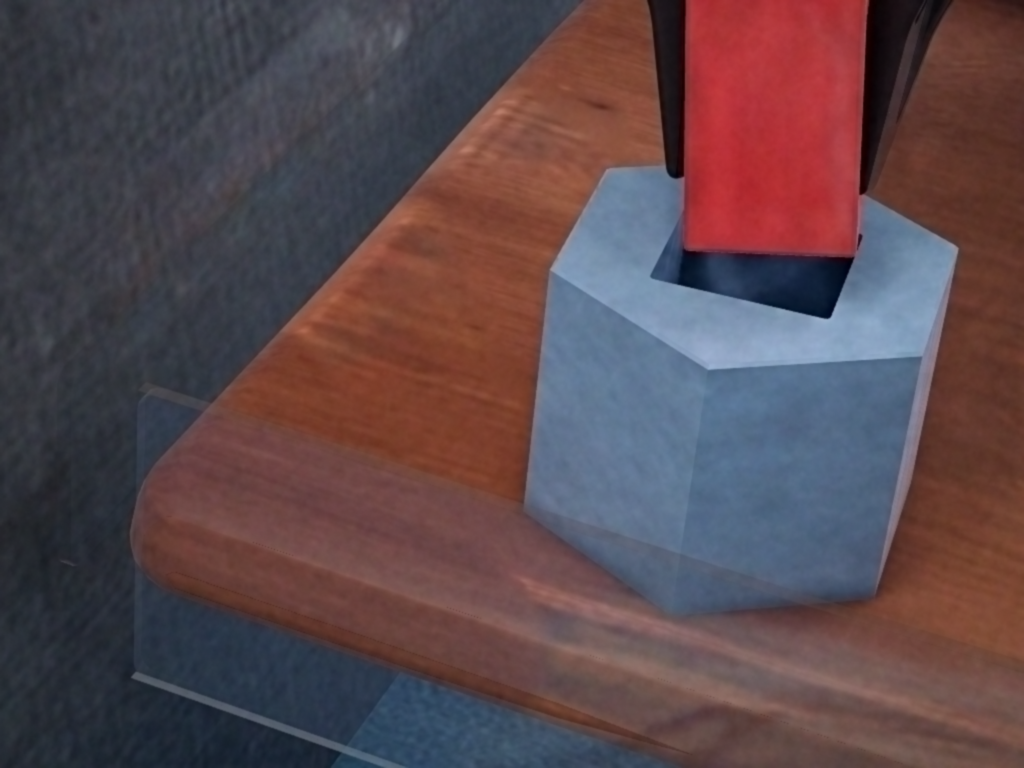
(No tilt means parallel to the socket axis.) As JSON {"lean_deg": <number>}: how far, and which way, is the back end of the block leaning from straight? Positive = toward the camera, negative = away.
{"lean_deg": -8.6}

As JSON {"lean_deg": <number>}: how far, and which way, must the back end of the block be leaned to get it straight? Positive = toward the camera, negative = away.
{"lean_deg": 8.6}

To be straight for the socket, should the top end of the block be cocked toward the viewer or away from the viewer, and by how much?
Toward the viewer, 8.6°

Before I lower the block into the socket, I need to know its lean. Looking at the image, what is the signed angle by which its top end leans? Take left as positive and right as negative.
7.2°

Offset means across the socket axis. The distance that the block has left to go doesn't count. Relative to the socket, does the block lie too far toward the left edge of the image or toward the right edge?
It lies too far toward the right edge.

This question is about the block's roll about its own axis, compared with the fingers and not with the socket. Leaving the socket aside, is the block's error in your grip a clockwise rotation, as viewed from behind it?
No

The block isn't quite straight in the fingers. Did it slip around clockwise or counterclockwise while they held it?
It slipped around counterclockwise, 7.6 degrees.

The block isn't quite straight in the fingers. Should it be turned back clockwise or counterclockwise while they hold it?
It should be turned back clockwise, 7.6 degrees.

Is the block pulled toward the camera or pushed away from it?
pulled

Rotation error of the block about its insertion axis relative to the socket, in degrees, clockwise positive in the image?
-7.9
